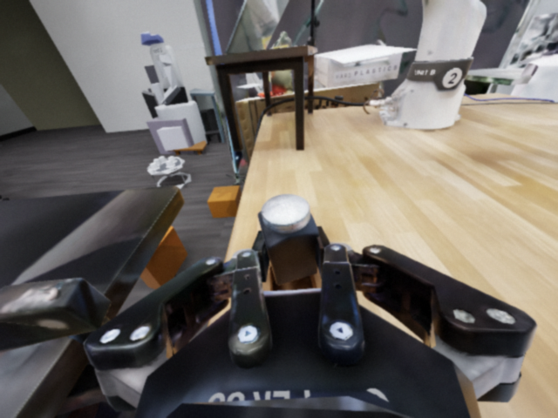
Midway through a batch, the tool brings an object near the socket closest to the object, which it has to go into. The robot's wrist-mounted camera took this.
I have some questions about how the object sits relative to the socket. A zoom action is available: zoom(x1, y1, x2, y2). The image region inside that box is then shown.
zoom(210, 170, 390, 350)
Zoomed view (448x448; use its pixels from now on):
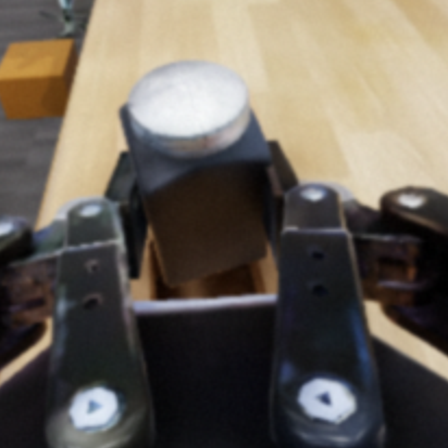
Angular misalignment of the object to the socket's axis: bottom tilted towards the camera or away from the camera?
Away
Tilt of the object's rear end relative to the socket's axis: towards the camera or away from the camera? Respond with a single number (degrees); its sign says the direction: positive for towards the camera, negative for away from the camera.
8
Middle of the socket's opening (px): (205,279)
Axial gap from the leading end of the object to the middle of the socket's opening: 4 mm
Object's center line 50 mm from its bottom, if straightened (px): (193,117)
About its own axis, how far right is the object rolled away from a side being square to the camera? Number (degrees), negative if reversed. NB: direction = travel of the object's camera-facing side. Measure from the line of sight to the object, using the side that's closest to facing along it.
13
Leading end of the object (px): (202,228)
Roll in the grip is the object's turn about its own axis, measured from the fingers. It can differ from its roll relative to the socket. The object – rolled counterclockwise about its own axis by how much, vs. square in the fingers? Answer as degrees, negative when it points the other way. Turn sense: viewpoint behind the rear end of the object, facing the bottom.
15
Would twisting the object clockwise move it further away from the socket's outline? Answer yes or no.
No
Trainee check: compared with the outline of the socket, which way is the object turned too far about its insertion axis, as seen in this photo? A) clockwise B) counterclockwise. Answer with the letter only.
B
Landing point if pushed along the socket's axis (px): (202,234)
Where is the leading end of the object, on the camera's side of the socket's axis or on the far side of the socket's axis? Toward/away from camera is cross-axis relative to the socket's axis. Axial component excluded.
Far side
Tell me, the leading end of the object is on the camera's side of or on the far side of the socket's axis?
Far side
